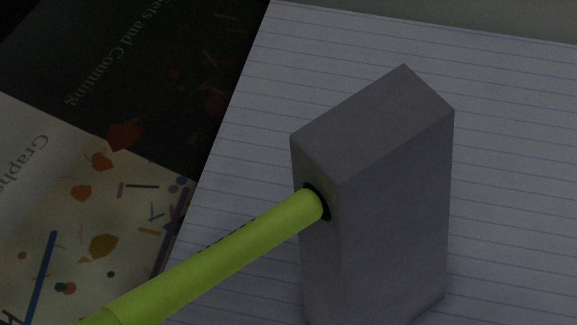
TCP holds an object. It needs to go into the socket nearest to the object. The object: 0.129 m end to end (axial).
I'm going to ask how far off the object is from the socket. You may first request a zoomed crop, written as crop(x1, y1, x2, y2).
crop(190, 130, 380, 320)
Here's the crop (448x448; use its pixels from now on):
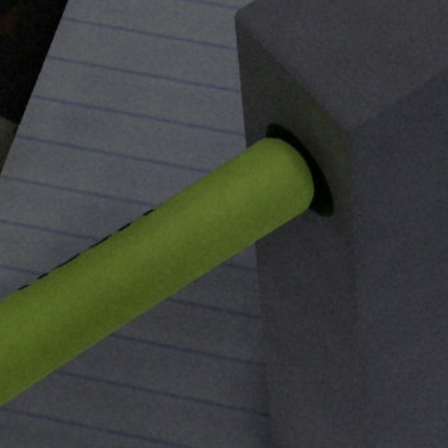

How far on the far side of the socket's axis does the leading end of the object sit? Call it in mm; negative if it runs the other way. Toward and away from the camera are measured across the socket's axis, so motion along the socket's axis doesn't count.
-5.6

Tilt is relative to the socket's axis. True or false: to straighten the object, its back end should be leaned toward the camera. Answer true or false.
false

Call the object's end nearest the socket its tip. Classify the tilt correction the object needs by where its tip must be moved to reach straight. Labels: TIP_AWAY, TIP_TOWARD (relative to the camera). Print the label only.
TIP_TOWARD

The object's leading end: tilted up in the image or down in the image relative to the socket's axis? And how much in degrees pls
Down, 1°

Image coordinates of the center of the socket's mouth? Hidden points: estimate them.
(299, 170)

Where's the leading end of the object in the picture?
(294, 167)

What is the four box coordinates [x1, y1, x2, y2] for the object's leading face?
[268, 132, 320, 203]

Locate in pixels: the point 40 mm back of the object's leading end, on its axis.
(54, 317)

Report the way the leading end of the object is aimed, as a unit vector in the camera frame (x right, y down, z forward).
[0.76, -0.46, 0.46]

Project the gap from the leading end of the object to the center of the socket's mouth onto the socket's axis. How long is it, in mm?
2.4 mm

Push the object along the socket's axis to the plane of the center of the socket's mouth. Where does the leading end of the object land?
(308, 158)
